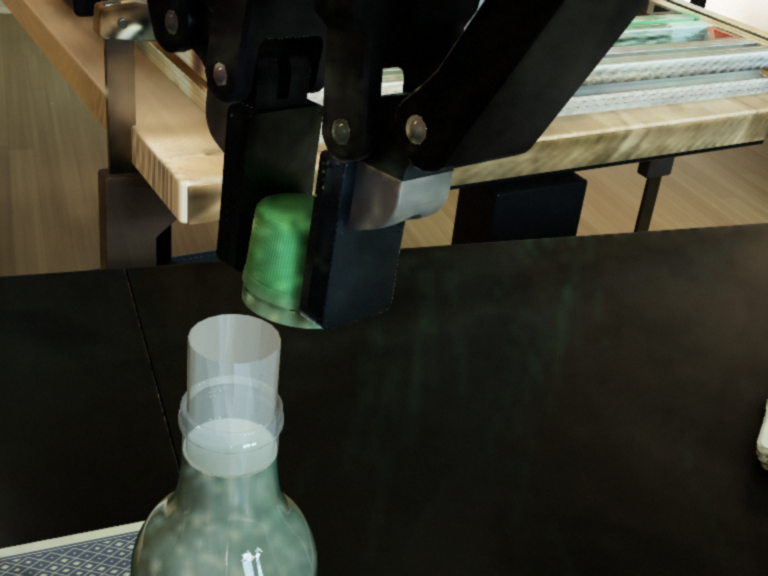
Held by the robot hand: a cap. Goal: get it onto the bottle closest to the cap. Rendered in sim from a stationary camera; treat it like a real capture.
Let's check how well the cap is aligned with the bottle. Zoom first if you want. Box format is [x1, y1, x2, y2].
[0, 140, 400, 540]
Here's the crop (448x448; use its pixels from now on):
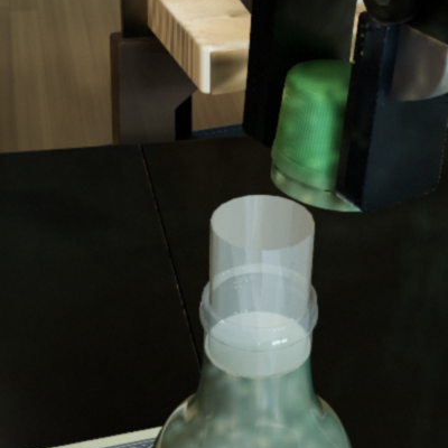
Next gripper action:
Tilt the cap's top 6.2° left and 5.4° towards the camera, pivoting on its lower end. Move the cap 13.5 mm left and 2.6 mm towards the camera. Then push it straight on.
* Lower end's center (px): [331, 183]
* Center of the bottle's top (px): [262, 221]
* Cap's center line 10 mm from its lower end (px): [340, 138]
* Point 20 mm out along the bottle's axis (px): [265, 134]
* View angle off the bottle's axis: 57.3°
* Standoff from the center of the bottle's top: 8.2 mm
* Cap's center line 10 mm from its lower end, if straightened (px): [334, 140]
